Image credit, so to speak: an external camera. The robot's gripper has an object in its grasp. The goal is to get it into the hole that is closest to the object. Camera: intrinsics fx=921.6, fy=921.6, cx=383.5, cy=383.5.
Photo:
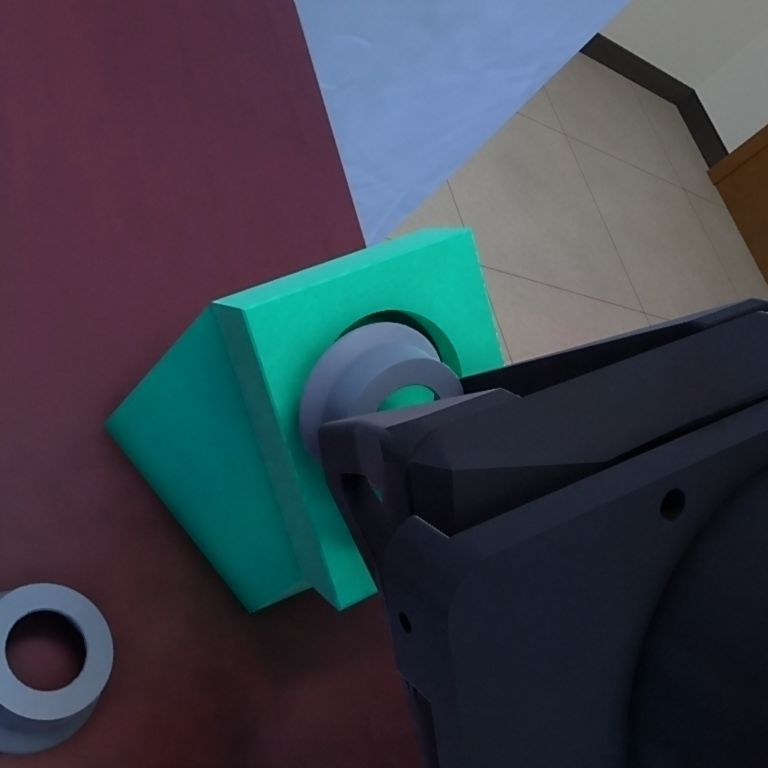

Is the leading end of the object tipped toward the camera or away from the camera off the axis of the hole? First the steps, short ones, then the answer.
If it were straight, the object would be seen about 27° from end-on
It's seen about 37° from end-on
Its rear end leans 37 - 27 = 10° away from the camera, so its leading end points toward the camera
Final answer: Toward

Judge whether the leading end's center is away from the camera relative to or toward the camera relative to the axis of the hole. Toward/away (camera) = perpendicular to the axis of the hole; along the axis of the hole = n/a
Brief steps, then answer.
Leading end at (373, 401), hole at (392, 391)
Gap along the axis ≈ 6.3 mm
Pushed straight in, it lands at (361, 397)
Its miss has a component of 26.4 px toward the camera
Scale that way ≈ 3.76 px/mm
Offset = 26.4 / 3.76 = 7.0 mm
Final answer: Toward

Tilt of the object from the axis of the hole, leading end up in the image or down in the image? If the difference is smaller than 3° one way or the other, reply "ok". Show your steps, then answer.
Leading end at (373, 401)
10 mm back along its center line: (395, 417)
If it were straight, that would be at (392, 409)
The difference has a component of 6.9 px down in the image
At about 4.54 px/mm, that's 6.9 / 4.54 = 1.5 mm
Its rear end leans asin(1.5 / 10) = 9° that way, so its leading end points up in the image
Final answer: Up
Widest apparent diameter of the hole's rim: 162 px
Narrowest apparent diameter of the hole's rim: 143 px
